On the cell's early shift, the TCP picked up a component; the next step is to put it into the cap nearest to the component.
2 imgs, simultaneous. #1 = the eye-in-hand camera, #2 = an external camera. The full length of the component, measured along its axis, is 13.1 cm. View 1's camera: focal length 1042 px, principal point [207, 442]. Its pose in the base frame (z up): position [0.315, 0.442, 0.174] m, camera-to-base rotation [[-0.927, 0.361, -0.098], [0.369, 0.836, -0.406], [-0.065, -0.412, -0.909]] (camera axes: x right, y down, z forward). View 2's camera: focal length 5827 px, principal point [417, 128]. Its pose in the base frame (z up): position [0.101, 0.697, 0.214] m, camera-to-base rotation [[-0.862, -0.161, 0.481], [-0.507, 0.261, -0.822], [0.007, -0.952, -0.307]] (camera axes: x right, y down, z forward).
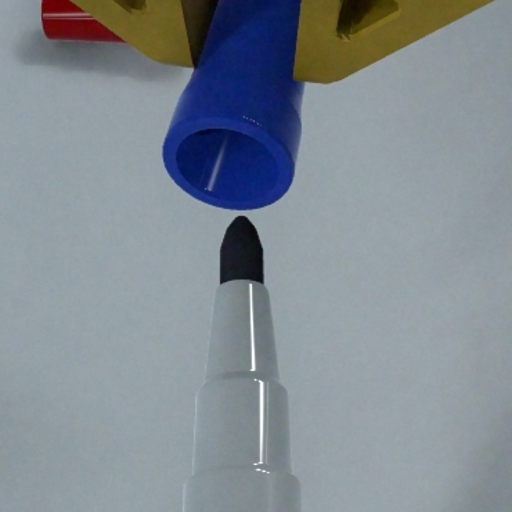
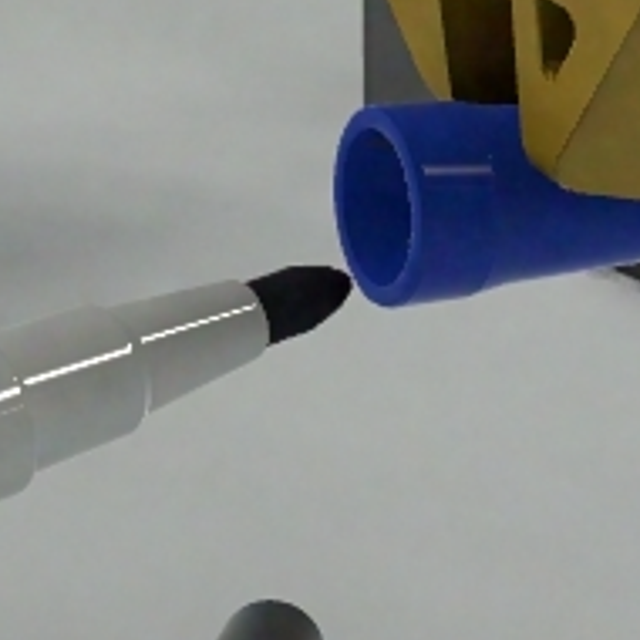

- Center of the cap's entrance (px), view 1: [226, 167]
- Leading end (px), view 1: [241, 217]
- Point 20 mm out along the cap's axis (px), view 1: [185, 329]
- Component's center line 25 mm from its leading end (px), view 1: [242, 443]
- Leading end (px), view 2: [348, 280]
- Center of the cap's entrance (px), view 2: [374, 207]
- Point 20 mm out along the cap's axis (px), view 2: [103, 235]
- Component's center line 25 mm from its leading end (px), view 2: [42, 392]
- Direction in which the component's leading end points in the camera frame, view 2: [0.79, -0.28, 0.54]
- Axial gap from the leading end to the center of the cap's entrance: 2.7 mm
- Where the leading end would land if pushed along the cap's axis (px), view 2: [384, 276]
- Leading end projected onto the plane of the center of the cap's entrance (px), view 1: [246, 197]
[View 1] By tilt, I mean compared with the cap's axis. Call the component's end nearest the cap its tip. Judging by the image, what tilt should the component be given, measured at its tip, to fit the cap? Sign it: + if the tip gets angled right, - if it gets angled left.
12°
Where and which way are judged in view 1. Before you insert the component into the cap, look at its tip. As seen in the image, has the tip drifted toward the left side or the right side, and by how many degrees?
The left side, 12 degrees
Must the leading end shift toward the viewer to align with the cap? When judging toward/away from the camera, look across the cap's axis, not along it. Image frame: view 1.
Yes
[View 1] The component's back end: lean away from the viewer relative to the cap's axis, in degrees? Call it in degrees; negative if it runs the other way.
6
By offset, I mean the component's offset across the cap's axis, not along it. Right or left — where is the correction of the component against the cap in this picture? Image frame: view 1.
Left
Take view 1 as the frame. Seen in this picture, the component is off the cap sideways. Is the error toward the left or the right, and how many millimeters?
Toward the right, 2.7 mm
